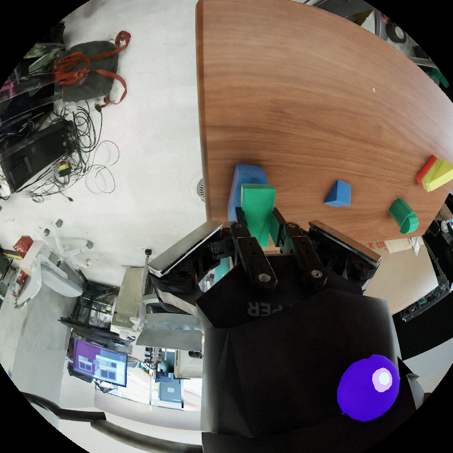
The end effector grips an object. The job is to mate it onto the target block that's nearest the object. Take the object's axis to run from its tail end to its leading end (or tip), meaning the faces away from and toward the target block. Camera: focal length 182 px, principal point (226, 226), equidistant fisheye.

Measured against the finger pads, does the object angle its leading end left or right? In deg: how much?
1° left

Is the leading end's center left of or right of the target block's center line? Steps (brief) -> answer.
Leading end at (254, 213), target block at (246, 202)
Gap along the axis ≈ 18.9 mm
Pushed straight on, it lands at (251, 201)
Its miss has a component of 4.6 px right
Scale that way ≈ 0.95 px/mm
Offset = 4.6 / 0.95 = 4.8 mm
Final answer: right

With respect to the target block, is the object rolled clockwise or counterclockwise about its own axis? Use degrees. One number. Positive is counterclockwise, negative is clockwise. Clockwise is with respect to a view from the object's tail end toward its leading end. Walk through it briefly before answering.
Across its leading end, its midline runs from (240, 213) to (268, 213)
Matched to the target block, that would run from (240, 211) to (267, 215)
So it's rolled about 9° counterclockwise
Final answer: 9

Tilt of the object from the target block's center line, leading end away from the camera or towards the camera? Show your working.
If it were straight, the object would be seen about 41° from end-on
It's seen about 28° from end-on
Its tail end leans 41 - 28 = 13° towards the camera, so its leading end points away from the camera
Final answer: away

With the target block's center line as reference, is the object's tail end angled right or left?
right

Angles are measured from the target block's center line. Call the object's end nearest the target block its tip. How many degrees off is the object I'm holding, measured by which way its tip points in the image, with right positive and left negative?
-3°
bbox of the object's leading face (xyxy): [238, 183, 271, 239]
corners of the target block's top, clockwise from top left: (239, 174), (268, 179), (252, 224), (228, 221)
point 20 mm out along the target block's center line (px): (249, 214)
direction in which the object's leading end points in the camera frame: [-0.03, -0.51, 0.86]
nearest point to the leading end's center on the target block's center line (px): (249, 213)
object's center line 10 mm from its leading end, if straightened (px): (256, 220)
